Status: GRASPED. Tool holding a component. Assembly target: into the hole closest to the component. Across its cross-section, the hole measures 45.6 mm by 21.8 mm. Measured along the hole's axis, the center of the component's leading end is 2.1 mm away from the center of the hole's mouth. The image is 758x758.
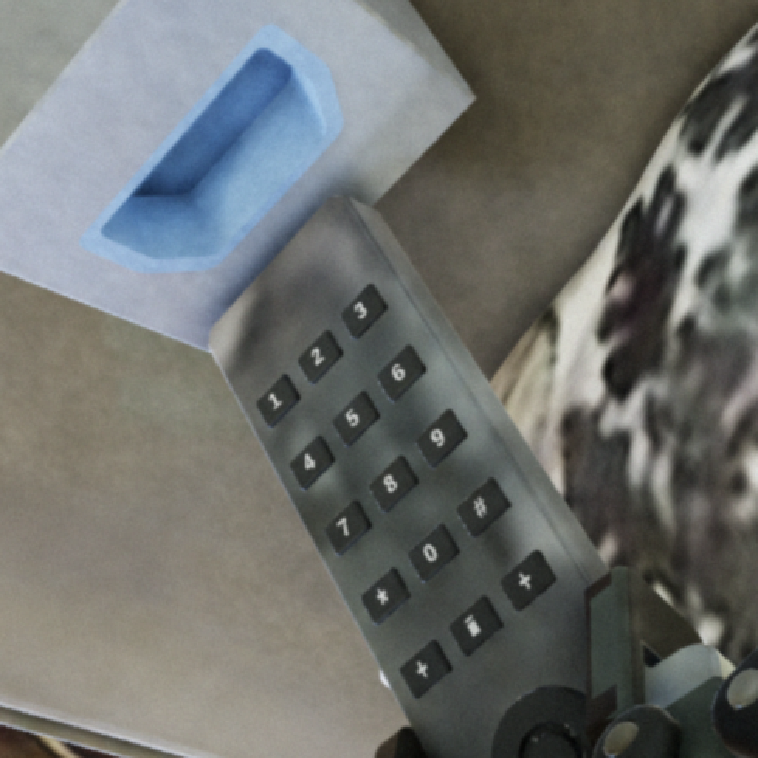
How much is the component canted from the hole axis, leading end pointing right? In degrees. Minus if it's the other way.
-4
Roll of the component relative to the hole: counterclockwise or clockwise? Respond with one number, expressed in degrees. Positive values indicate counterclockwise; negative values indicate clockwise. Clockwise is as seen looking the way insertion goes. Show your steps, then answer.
Across its leading end, its midline runs from (238, 348) to (370, 205)
Matched to the hole, that would run from (236, 347) to (372, 206)
So it's rolled about 2° counterclockwise
Answer: 2
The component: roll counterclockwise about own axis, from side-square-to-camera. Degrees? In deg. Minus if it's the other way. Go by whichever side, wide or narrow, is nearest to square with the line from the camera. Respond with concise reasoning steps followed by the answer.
Across its leading end, its midline runs from (238, 348) to (370, 205)
Square to the camera, that would run from (210, 330) to (392, 228)
So it's rolled about 27° counterclockwise
Answer: 27
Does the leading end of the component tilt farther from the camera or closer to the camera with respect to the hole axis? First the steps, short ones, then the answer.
Leading end at (302, 278)
50 mm back along its center line: (416, 467)
If it were straight, that would be at (395, 462)
The difference has a component of 15.4 px farther from the camera
At about 3.0 px/mm, that's 15.4 / 3.0 = 5.1 mm
Its rear end leans asin(5.1 / 50) = 6° that way, so its leading end points closer to the camera
Answer: Closer
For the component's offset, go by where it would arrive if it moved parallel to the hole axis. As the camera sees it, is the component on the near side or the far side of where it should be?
the far side
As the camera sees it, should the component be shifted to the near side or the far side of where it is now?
the near side
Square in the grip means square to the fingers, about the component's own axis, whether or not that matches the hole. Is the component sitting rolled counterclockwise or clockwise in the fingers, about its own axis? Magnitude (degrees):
Counterclockwise, 1°
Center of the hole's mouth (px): (225, 170)
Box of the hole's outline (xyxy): [102, 47, 325, 258]
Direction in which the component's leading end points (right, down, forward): [-0.52, -0.77, 0.36]
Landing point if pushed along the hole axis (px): (299, 271)
